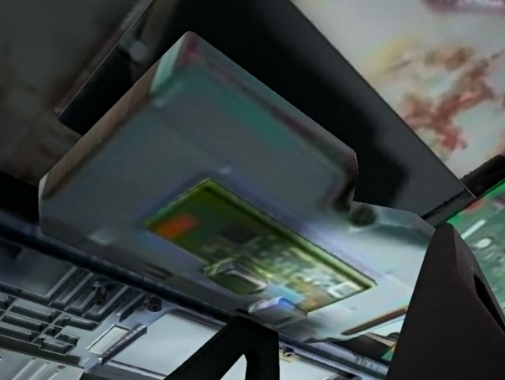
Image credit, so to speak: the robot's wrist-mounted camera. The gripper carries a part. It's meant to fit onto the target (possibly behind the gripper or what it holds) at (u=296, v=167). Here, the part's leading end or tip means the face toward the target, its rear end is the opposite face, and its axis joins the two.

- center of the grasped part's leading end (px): (286, 242)
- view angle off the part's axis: 55.0°
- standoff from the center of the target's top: 30.7 mm
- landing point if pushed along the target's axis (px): (278, 169)

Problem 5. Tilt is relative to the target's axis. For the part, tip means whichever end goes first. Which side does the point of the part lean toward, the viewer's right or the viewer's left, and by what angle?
The viewer's right, 2.9°

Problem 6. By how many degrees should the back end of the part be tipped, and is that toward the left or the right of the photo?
2.9°, toward the right.

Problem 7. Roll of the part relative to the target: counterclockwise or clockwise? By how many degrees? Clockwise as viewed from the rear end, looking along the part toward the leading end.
1.2° clockwise

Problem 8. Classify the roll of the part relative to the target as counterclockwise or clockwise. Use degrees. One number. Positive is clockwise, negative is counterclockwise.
1.2

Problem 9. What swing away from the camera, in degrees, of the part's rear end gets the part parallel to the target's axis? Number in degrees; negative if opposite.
-5.8

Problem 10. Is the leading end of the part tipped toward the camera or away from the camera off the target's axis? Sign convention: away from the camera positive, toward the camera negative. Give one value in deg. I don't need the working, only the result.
-5.8
